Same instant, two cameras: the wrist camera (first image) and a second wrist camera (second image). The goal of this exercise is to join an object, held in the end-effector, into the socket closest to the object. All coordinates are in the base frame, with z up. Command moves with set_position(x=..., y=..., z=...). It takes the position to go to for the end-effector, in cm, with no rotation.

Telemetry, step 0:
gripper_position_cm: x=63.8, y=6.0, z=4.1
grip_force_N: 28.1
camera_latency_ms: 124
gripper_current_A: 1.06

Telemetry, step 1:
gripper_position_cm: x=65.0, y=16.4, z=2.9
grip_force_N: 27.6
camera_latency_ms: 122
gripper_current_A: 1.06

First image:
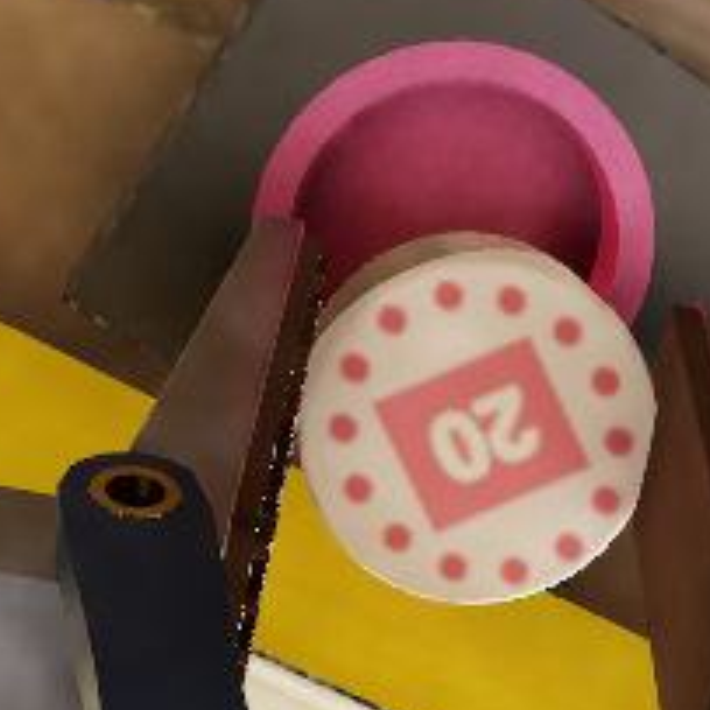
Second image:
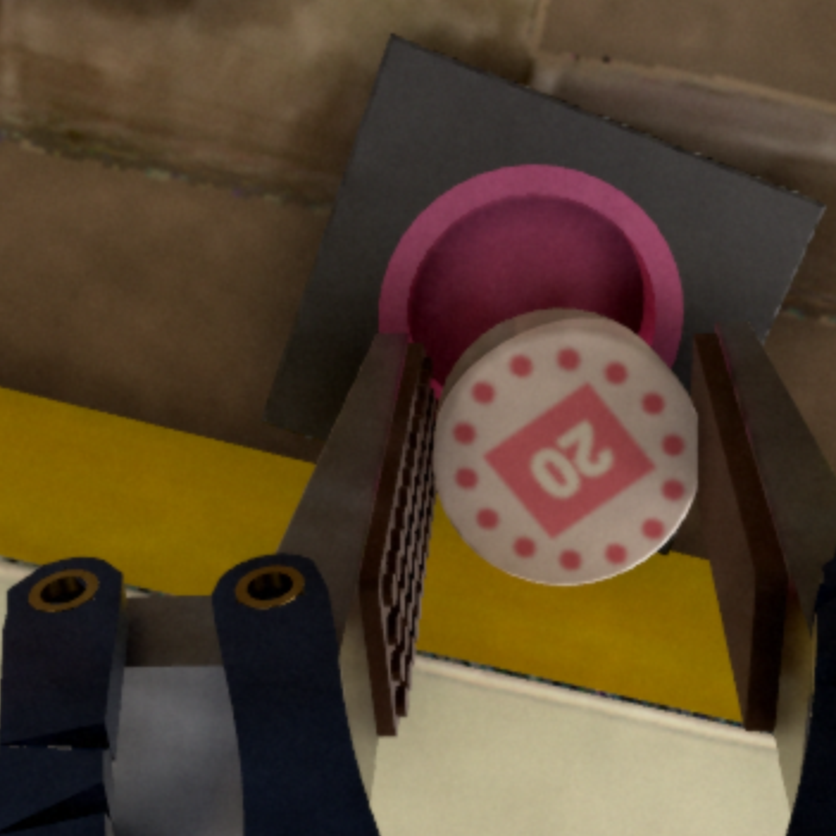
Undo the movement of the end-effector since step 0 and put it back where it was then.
set_position(x=63.8, y=6.0, z=4.1)
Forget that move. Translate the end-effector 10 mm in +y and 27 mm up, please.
set_position(x=65.0, y=17.4, z=5.6)
